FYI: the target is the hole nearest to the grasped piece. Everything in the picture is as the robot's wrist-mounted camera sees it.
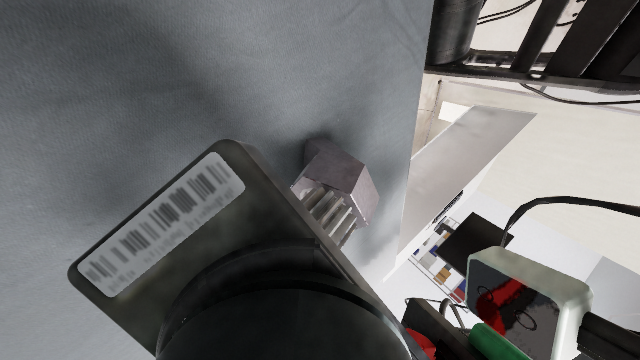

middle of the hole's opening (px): (325, 208)
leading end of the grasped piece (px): (331, 209)
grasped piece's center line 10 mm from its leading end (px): (323, 219)
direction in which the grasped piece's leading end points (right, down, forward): [0.60, -0.57, 0.56]
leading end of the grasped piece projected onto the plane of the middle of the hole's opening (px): (336, 201)
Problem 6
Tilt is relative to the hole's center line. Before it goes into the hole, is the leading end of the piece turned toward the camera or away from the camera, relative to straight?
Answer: away
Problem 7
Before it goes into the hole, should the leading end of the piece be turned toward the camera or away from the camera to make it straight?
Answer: toward
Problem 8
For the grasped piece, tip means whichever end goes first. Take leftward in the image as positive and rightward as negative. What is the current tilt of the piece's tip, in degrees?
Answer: -11°
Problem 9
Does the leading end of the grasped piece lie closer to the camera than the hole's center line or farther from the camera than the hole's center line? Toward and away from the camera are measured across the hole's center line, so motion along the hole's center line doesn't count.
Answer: closer
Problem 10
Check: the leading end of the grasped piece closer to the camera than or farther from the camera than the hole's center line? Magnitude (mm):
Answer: 19 mm closer
